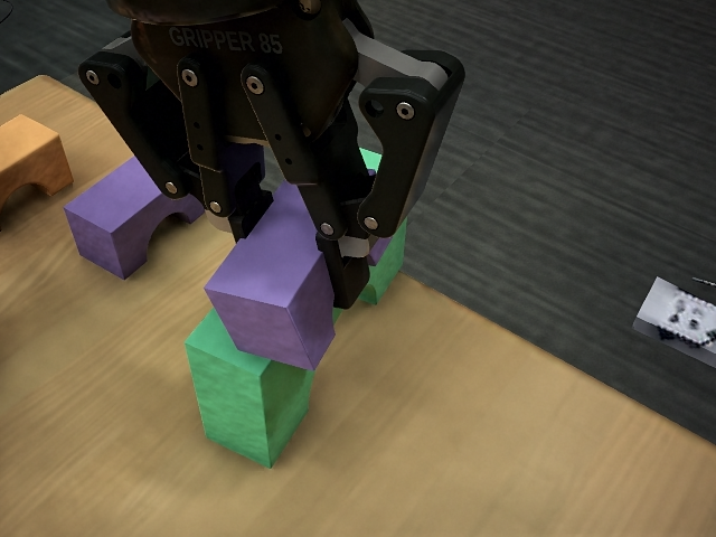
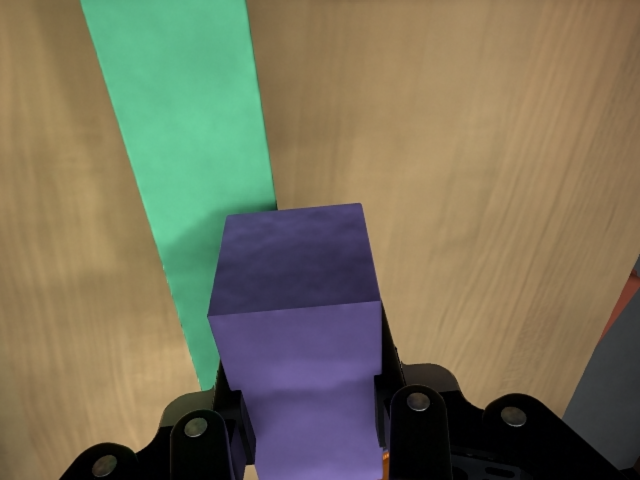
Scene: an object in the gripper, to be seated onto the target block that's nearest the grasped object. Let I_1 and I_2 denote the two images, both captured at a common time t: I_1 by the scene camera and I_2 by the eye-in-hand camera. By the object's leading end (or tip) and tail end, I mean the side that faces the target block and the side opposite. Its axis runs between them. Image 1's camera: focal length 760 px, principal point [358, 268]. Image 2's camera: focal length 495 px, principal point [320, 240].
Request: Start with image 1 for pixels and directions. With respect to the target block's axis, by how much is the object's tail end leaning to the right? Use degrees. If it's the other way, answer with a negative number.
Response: -14

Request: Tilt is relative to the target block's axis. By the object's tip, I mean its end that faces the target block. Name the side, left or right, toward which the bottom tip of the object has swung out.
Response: right

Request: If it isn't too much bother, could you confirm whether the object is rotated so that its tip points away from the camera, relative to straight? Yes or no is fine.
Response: No

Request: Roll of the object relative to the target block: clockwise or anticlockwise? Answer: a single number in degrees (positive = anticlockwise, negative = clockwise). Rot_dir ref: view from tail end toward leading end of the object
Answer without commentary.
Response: 1

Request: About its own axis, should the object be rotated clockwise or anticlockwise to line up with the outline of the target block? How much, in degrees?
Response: clockwise, 1 degree

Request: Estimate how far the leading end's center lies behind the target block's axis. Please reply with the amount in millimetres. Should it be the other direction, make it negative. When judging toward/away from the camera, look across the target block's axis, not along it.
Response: -38.6

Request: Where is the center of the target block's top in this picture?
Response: [311, 243]

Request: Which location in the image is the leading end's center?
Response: [318, 290]

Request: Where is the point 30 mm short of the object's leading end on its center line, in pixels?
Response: [298, 239]

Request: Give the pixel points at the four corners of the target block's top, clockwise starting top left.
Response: [348, 143], [413, 164], [260, 377], [181, 342]

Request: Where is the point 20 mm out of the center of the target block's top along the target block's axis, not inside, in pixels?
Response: [310, 211]

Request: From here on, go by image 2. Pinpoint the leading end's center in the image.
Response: [307, 306]

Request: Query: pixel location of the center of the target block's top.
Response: [215, 217]

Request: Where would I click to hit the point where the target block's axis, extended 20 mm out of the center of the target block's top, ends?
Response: [222, 252]

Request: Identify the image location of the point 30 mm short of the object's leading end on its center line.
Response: [309, 387]

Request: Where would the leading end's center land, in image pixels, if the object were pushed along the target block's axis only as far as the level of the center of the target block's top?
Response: [299, 288]

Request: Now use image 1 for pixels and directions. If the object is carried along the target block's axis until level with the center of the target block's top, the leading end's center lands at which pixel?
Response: [318, 306]

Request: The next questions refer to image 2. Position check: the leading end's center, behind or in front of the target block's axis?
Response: behind
